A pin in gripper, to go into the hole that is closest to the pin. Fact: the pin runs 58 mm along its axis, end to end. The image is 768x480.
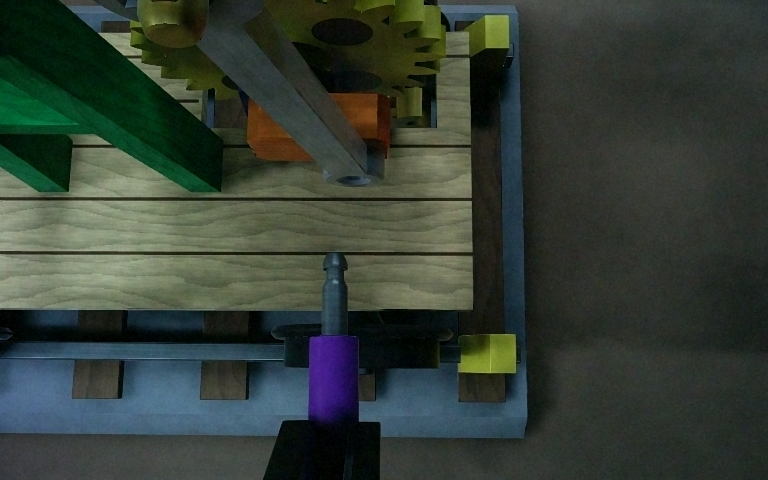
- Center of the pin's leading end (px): (335, 254)
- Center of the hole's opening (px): (353, 180)
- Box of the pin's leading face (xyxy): [324, 251, 346, 256]
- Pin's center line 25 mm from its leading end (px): (334, 361)
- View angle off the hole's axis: 76°
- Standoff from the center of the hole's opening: 18.1 mm
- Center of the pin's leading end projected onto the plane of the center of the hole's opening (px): (336, 179)
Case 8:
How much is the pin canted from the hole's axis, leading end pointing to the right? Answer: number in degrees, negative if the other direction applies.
0
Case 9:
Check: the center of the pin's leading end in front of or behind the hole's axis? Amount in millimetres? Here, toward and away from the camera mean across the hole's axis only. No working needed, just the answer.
0.3 mm in front
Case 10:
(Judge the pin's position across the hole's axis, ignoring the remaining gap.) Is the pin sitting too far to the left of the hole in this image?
Yes
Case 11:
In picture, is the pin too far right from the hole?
No
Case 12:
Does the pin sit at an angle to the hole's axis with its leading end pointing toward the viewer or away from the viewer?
Away
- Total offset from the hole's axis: 4.1 mm
